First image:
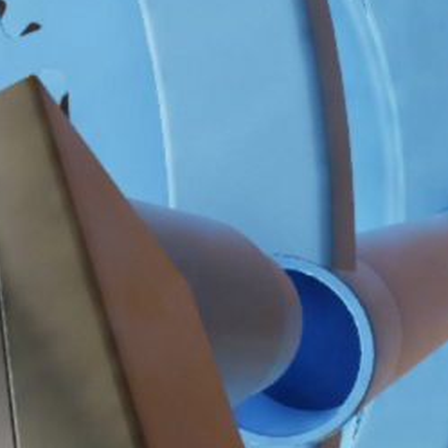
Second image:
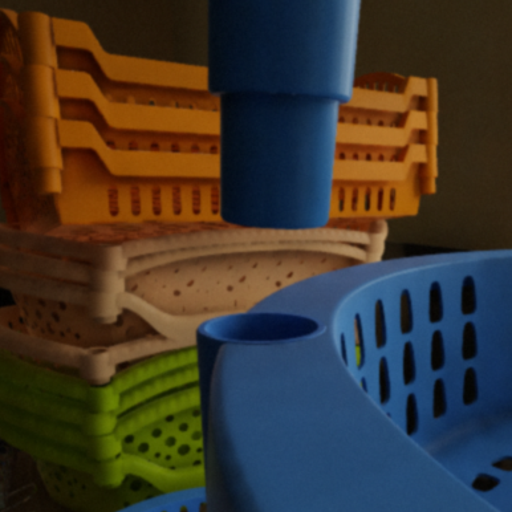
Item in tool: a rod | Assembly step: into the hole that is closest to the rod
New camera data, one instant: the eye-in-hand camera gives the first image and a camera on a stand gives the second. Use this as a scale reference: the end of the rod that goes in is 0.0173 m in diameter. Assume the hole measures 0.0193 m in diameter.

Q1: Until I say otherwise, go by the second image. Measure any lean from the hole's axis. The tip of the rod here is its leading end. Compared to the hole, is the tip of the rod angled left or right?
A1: Left.

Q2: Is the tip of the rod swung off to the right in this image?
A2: No.

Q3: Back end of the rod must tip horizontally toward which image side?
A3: Left

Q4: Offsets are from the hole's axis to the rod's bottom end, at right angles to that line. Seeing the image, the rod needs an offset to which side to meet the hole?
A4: The left

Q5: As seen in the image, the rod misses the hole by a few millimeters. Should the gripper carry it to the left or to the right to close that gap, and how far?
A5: To the left, 2.3 mm

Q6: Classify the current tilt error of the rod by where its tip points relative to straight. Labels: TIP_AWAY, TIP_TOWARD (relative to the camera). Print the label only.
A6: TIP_AWAY

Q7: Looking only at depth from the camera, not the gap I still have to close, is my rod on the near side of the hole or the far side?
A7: It's on the near side.

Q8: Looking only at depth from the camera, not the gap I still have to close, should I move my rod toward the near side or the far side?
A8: Toward the far side.

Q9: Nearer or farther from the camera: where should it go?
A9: farther
